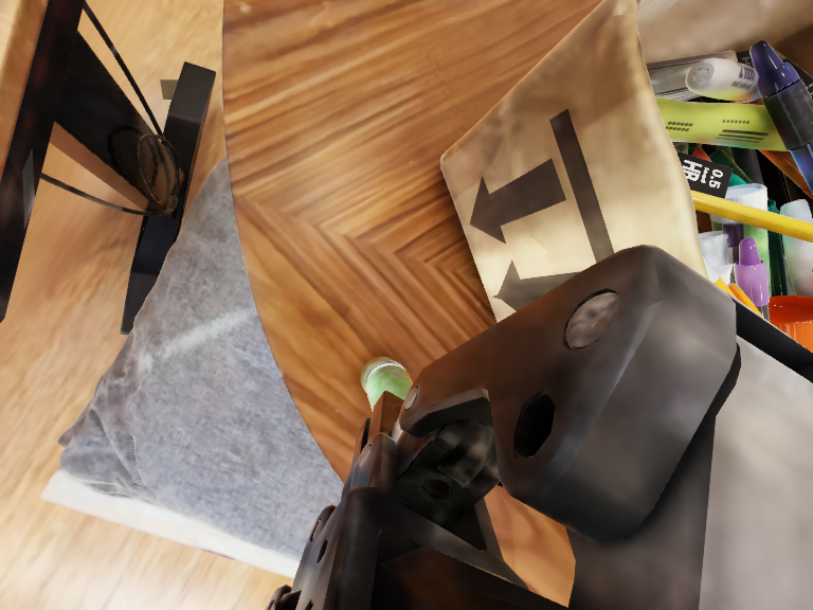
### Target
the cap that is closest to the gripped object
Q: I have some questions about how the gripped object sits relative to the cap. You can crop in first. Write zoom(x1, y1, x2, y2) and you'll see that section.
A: zoom(340, 340, 450, 450)
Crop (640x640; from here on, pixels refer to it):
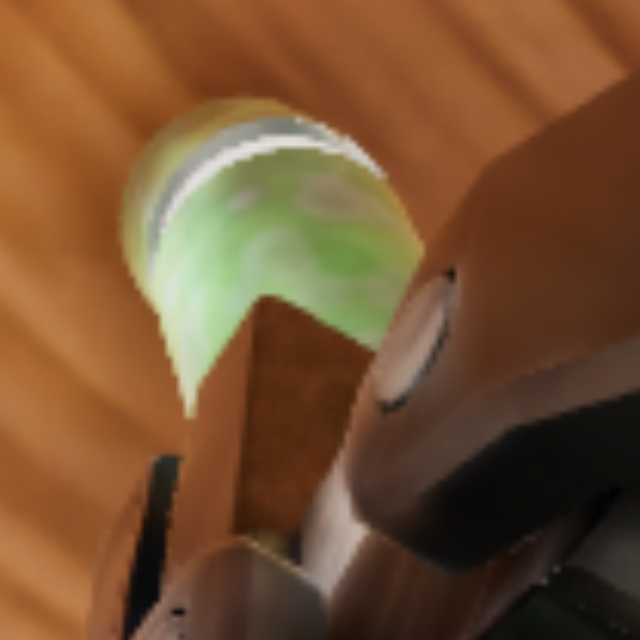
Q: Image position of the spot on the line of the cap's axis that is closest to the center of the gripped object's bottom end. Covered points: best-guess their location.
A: (275, 244)
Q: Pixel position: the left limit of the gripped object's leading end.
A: (156, 239)
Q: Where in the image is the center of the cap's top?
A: (264, 236)
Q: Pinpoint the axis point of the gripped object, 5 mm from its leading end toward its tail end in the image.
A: (285, 269)
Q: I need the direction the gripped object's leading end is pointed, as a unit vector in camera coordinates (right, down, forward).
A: [-0.24, -0.31, 0.92]
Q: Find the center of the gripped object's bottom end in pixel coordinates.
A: (271, 234)
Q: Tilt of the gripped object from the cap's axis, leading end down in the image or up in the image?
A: Up
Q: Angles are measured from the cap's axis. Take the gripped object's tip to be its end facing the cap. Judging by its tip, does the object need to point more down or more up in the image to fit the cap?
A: down
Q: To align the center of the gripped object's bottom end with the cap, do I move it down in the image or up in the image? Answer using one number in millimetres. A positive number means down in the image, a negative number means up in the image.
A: +1
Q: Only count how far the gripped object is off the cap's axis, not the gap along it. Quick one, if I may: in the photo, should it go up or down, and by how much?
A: Down, 1 mm
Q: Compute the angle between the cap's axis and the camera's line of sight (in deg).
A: 16
